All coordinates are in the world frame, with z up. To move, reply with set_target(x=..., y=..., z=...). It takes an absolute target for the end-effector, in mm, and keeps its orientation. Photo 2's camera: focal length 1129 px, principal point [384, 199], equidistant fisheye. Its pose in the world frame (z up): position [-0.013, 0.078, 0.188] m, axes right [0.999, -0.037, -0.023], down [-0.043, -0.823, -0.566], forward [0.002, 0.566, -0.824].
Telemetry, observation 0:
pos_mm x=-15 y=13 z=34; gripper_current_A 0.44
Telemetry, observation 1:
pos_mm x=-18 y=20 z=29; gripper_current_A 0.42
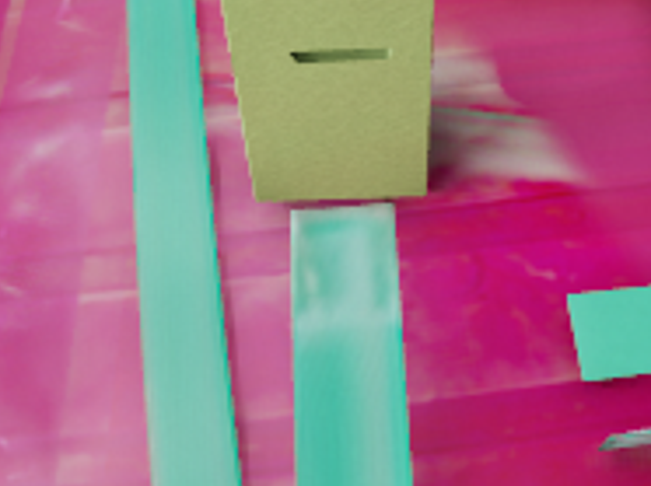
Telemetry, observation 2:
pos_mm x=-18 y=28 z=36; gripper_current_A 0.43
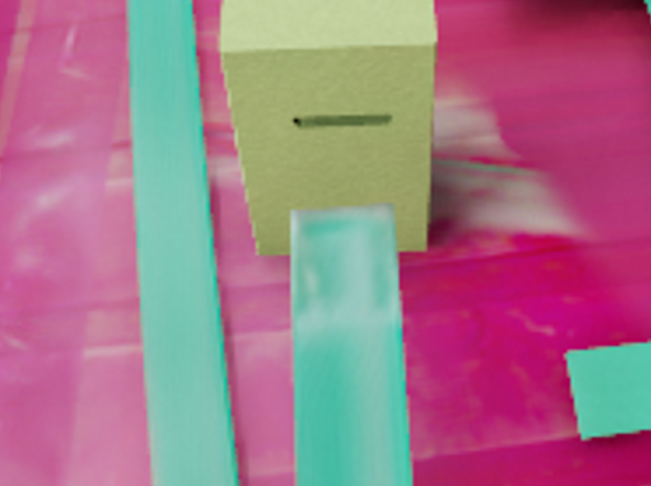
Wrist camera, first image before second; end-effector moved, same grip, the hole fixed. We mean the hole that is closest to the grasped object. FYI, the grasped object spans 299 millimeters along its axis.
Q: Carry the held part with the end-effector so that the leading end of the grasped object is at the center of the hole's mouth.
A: set_target(x=-18, y=49, z=30)
